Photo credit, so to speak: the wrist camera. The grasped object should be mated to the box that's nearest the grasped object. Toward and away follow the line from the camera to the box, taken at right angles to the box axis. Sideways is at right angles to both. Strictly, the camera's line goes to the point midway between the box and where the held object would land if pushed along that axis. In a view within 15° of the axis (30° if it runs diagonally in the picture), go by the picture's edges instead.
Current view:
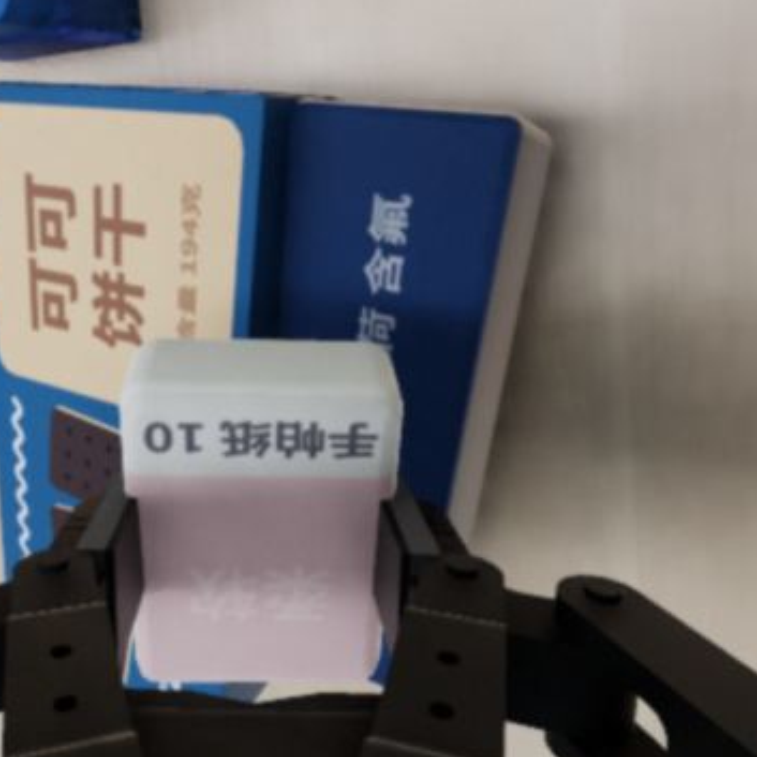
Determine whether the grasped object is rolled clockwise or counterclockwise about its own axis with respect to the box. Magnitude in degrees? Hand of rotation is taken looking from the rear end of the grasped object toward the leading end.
0°
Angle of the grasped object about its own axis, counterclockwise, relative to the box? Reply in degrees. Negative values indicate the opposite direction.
0
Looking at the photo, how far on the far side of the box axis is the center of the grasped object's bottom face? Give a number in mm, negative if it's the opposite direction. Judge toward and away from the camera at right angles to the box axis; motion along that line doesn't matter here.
7
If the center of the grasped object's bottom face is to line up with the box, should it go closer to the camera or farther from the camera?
closer
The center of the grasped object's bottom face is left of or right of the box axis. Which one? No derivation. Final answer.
left
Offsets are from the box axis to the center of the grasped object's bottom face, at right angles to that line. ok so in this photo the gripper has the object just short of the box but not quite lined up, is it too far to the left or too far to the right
too far to the left
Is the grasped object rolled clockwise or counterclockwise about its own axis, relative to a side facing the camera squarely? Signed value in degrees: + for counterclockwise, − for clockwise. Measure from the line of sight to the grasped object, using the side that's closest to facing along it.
-1
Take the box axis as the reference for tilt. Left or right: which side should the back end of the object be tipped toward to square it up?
Left
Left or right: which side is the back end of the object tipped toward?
Right
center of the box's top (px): (365, 427)
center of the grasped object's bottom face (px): (261, 485)
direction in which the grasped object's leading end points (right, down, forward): [0.02, -0.42, 0.91]
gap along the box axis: 40 mm
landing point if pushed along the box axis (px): (328, 420)
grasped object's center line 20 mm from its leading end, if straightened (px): (216, 528)
